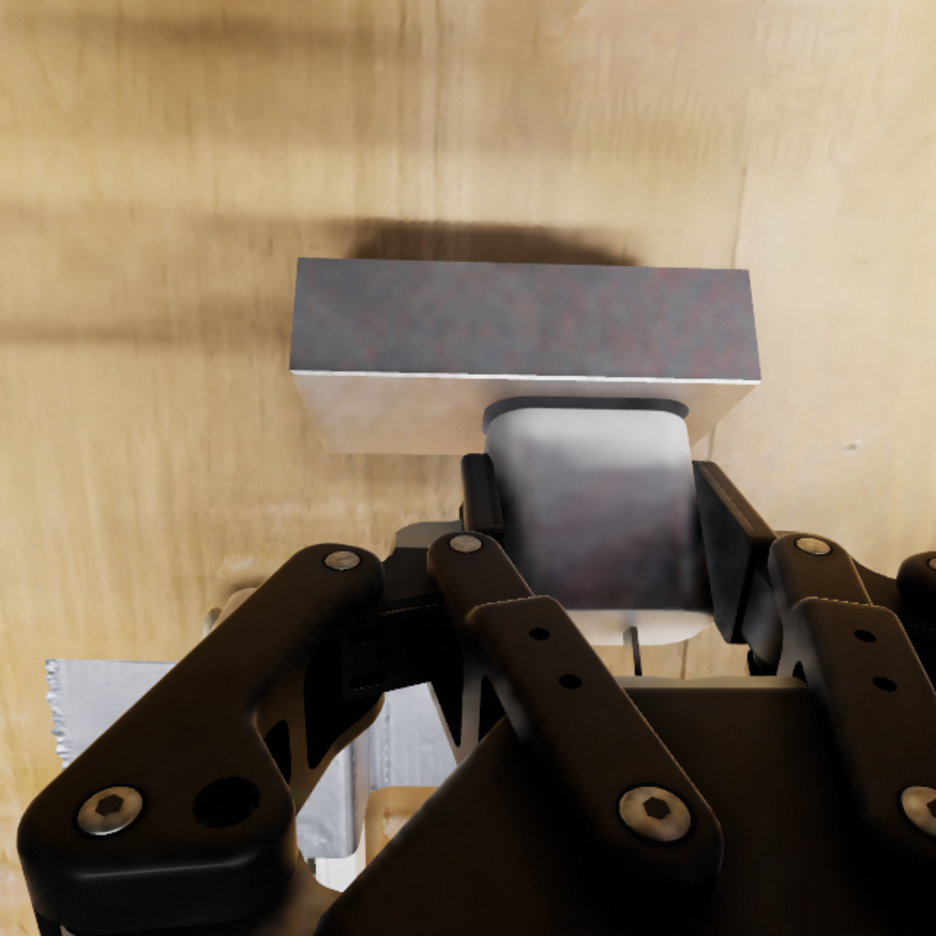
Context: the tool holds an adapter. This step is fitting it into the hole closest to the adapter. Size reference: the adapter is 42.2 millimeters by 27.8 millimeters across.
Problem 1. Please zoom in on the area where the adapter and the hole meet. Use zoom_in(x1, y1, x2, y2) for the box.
zoom_in(380, 270, 770, 660)
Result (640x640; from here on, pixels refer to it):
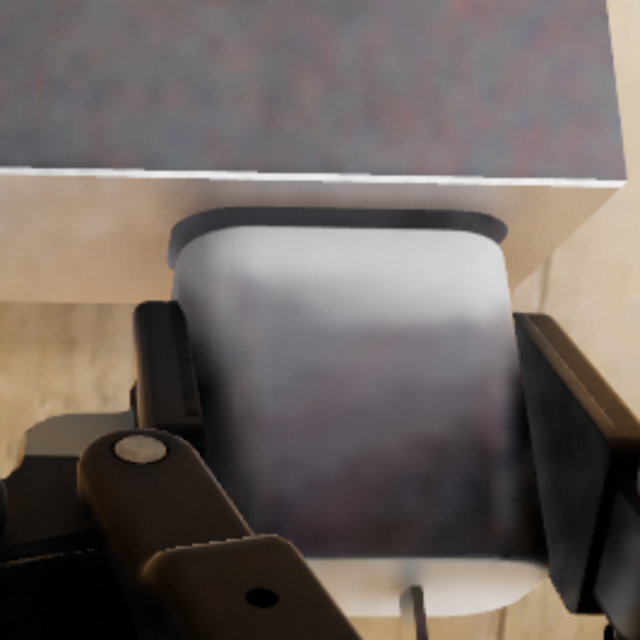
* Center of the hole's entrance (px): (331,249)
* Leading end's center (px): (331,278)
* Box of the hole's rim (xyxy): [167, 206, 507, 285]
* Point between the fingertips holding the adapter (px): (331,371)
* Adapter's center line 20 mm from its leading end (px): (343,418)
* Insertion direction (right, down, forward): [0.00, -0.96, 0.29]
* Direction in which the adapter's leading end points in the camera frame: [-0.01, -0.90, 0.44]
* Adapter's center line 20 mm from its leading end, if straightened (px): (337,426)
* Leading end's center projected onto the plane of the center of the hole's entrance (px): (330,248)
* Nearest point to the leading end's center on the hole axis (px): (332,279)
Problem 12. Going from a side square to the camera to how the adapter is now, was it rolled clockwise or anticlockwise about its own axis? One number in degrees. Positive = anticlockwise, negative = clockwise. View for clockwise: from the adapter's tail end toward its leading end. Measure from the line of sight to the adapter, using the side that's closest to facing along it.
-13
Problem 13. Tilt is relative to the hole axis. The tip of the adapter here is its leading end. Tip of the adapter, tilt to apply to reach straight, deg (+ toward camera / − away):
9°
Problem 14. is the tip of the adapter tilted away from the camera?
yes
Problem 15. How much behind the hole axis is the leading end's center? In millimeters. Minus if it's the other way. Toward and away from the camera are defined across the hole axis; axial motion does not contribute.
-0.4
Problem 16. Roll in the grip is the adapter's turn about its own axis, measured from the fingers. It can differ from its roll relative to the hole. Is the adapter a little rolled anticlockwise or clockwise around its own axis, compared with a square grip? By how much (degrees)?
0°
